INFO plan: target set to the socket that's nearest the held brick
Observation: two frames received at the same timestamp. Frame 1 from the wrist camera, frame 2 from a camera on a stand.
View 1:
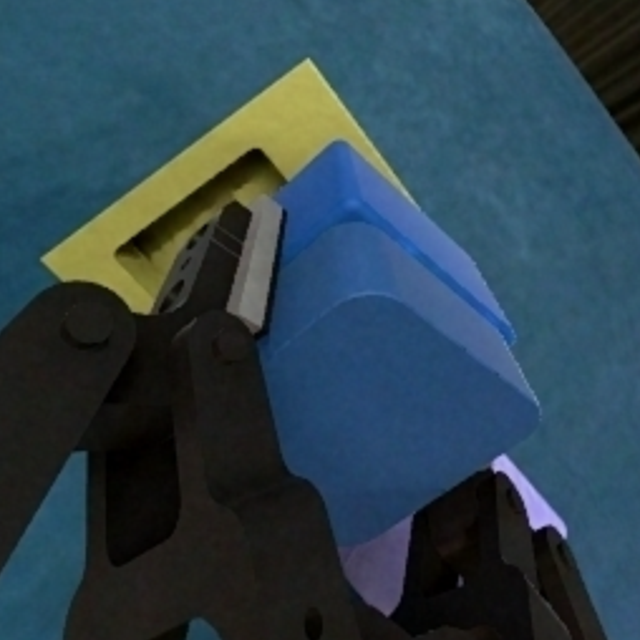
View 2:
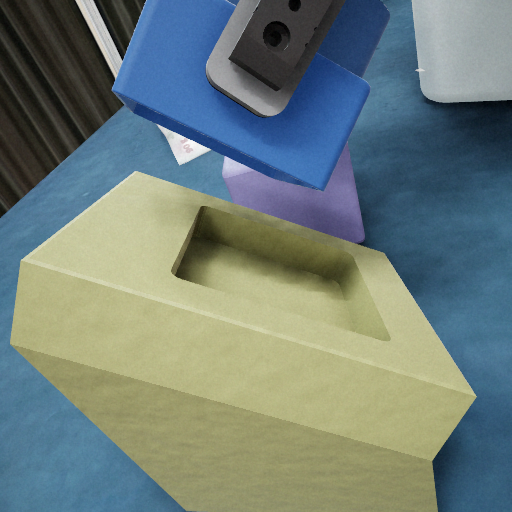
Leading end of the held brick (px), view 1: [337, 270]
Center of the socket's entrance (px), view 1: [243, 267]
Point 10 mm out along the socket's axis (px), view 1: [237, 279]
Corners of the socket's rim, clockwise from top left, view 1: [109, 253], [257, 143], [367, 280], [230, 379]
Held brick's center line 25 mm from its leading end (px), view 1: [345, 334]
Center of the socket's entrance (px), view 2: [280, 261]
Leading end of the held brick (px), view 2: [213, 146]
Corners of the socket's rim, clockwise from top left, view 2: [201, 204], [351, 253], [393, 344], [167, 275]
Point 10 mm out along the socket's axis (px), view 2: [290, 236]
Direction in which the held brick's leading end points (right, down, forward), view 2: [-0.41, 0.90, 0.13]
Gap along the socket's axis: 27.7 mm
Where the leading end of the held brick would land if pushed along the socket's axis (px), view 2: [192, 220]
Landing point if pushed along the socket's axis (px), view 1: [335, 237]

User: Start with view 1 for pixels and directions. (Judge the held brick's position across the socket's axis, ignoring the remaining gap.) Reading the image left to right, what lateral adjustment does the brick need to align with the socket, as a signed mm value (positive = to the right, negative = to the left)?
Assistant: -30.4 mm

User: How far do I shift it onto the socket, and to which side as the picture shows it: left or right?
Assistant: 30.4 mm to the left

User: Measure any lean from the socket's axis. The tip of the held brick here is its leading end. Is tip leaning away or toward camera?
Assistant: toward

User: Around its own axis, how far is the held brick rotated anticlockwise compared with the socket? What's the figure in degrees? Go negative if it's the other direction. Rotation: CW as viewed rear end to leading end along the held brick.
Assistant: +8

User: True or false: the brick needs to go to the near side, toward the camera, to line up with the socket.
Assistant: False

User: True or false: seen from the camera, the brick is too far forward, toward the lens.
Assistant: True
